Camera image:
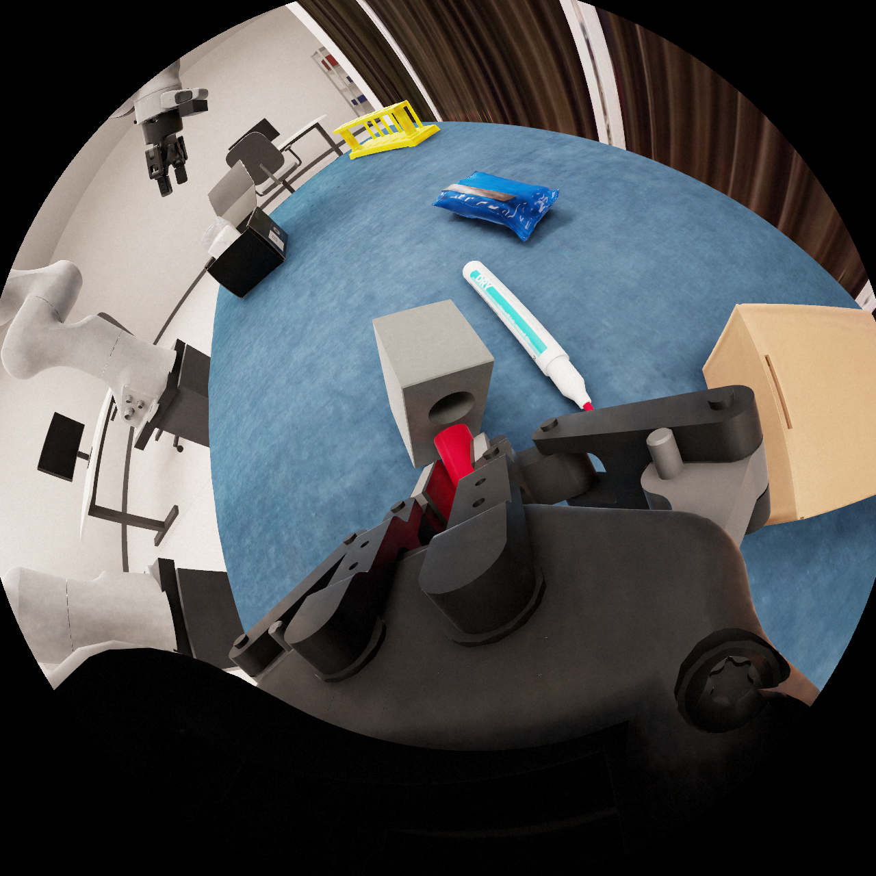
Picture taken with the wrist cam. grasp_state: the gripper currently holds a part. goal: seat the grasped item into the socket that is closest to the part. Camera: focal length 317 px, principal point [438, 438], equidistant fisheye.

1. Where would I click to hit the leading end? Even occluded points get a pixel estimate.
[450, 434]
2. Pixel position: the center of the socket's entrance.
[451, 408]
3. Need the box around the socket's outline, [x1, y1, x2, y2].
[428, 391, 474, 424]
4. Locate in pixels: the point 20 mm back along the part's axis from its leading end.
[469, 472]
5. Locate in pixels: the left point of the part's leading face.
[434, 442]
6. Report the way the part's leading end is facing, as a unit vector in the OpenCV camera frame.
[-0.40, -0.84, 0.36]
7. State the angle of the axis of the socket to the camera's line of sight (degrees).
59°
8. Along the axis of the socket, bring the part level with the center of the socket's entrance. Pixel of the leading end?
[447, 428]
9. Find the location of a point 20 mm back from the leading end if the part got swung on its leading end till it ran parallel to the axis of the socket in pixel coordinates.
[468, 471]
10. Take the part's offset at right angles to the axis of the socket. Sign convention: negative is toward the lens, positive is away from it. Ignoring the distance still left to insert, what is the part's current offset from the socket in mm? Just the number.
14
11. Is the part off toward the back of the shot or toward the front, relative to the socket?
Toward the back
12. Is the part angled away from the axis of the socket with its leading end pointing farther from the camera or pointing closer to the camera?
Closer
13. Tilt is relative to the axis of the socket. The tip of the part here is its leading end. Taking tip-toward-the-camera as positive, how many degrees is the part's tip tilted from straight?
6 degrees
